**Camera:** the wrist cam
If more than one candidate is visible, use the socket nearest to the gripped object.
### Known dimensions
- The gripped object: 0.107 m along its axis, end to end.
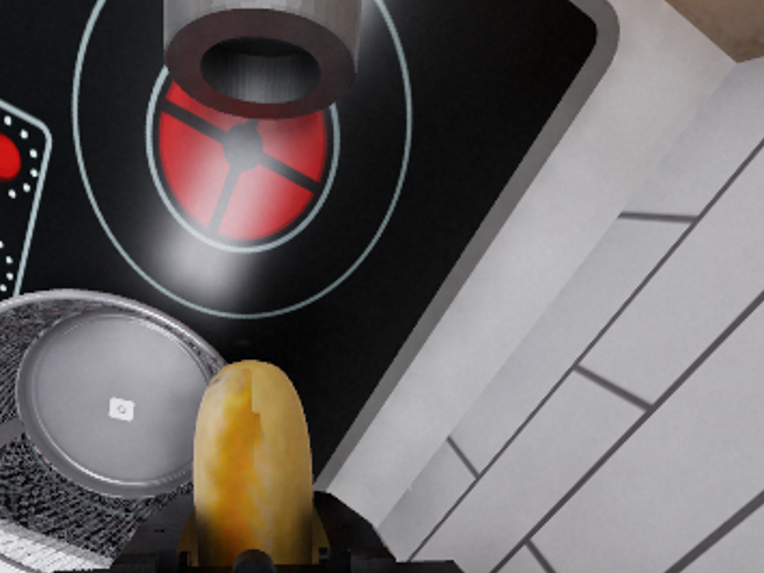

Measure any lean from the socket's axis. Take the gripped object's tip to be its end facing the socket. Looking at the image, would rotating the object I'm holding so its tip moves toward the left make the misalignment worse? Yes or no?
Yes
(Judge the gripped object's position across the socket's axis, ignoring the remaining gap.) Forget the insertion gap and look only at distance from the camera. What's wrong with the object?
Too far from the camera.
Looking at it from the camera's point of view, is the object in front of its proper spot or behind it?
behind
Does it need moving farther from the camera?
No.
